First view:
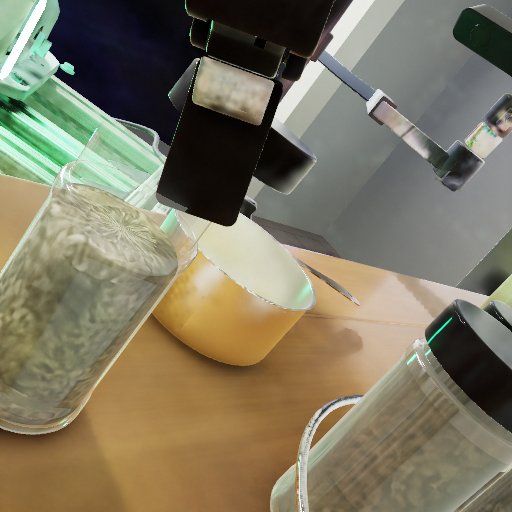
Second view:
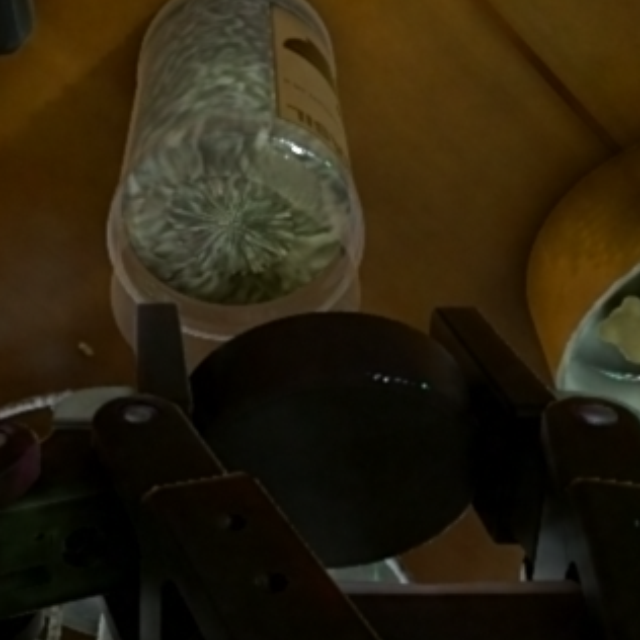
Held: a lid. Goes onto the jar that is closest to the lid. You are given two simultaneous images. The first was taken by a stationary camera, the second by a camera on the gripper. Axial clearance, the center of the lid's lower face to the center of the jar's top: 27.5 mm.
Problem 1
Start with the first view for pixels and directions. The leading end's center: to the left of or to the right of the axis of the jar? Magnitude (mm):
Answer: Right, 11.9 mm
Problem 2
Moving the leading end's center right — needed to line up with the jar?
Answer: No
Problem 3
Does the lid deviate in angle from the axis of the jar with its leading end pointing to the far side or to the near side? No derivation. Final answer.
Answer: Near side
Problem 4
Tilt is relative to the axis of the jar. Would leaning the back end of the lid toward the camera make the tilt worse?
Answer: No
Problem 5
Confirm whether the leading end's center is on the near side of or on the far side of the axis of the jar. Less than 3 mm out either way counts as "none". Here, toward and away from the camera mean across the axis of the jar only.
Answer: Far side
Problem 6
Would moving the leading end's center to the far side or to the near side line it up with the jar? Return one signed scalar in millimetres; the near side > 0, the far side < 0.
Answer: 13.5
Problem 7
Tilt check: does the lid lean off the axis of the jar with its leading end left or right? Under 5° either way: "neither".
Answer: neither
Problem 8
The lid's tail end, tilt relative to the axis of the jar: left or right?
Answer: Right
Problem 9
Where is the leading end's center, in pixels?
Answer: x=230, y=144
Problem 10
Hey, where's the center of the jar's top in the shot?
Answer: x=135, y=206
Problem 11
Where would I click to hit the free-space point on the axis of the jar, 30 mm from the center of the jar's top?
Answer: x=194, y=119
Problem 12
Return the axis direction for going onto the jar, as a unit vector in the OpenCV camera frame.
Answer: [-0.59, 0.74, 0.34]
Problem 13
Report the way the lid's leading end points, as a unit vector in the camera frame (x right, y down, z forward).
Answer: [-0.63, 0.73, 0.25]
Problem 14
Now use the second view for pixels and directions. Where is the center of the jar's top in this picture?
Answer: x=234, y=248
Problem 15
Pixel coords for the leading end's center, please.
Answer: x=318, y=416
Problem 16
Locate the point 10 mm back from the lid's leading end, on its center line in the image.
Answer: x=328, y=468
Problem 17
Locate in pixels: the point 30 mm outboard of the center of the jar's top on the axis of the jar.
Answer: x=233, y=366
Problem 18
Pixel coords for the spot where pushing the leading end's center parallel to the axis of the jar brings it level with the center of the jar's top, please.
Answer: x=308, y=305
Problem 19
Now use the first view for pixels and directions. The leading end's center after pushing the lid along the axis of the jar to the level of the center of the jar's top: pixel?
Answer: x=179, y=216
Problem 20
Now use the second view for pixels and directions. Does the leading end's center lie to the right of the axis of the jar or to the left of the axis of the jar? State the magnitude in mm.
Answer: Right, 12.4 mm
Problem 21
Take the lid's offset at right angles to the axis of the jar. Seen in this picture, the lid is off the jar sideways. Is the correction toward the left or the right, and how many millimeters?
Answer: Toward the left, 12.4 mm
